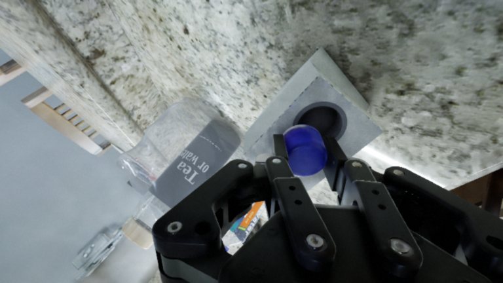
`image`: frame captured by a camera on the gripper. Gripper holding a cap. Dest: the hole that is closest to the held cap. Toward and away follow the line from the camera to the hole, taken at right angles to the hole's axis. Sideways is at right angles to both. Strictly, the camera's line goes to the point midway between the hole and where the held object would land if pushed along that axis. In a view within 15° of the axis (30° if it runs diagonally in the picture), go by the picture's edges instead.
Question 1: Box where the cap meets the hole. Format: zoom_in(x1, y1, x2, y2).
zoom_in(240, 60, 370, 190)
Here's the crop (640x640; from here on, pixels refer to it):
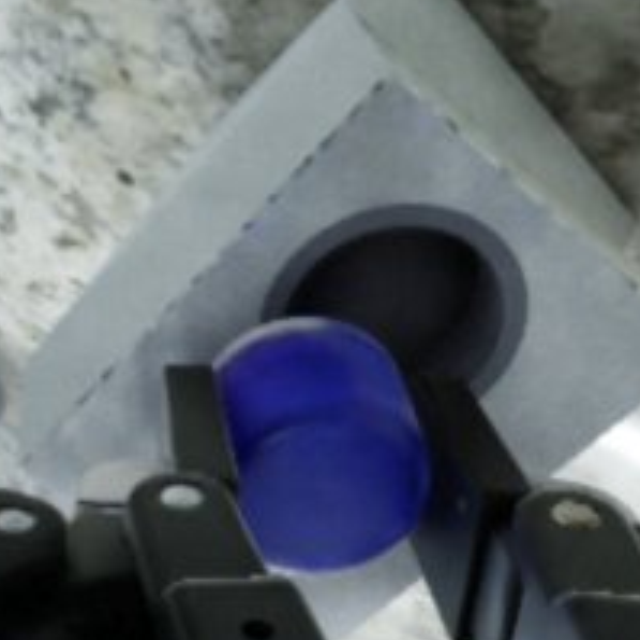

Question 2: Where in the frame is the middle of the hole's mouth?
[391, 327]

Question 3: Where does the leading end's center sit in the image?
[298, 406]

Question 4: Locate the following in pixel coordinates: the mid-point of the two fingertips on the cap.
[301, 431]

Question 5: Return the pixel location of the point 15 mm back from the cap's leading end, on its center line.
[313, 463]

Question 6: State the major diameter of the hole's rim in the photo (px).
228

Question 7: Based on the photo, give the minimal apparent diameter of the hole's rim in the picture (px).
186

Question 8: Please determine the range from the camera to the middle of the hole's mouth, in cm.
17.7 cm

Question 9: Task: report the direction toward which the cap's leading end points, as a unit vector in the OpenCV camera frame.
[0.05, -0.52, 0.85]

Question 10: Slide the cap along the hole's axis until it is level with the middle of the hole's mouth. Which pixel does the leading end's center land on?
[295, 394]

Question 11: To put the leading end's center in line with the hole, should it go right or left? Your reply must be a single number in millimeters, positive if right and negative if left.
+16.4

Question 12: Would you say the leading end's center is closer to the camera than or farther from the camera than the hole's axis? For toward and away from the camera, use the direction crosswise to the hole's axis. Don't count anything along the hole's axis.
farther
